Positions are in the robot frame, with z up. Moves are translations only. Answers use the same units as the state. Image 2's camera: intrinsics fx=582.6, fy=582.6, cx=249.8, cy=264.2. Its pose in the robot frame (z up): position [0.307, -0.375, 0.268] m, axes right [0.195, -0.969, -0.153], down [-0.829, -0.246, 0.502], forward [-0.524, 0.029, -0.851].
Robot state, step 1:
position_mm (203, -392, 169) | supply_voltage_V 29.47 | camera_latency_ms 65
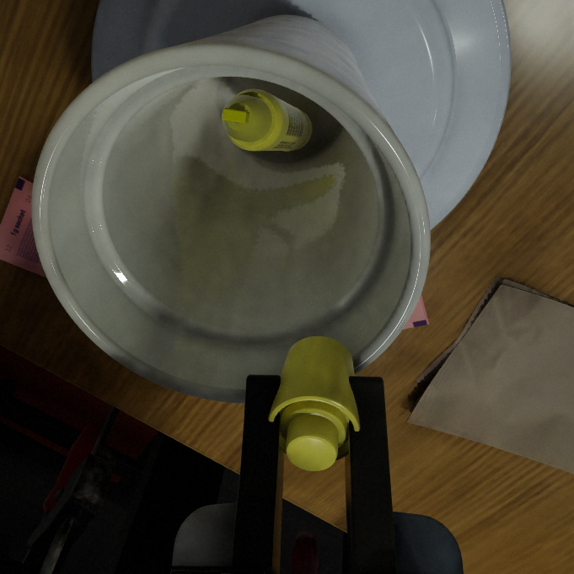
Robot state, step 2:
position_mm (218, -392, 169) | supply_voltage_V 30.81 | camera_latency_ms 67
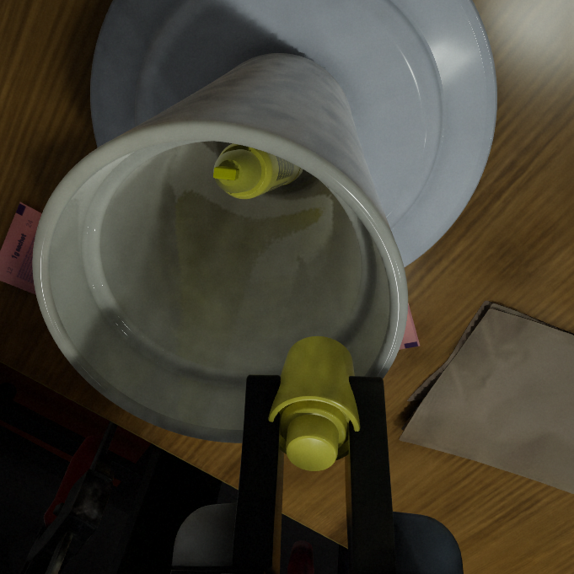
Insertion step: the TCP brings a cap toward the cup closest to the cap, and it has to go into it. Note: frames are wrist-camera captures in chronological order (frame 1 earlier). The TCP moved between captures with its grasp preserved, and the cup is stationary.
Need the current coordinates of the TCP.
(218, -392, 169)

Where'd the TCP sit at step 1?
(203, -392, 169)
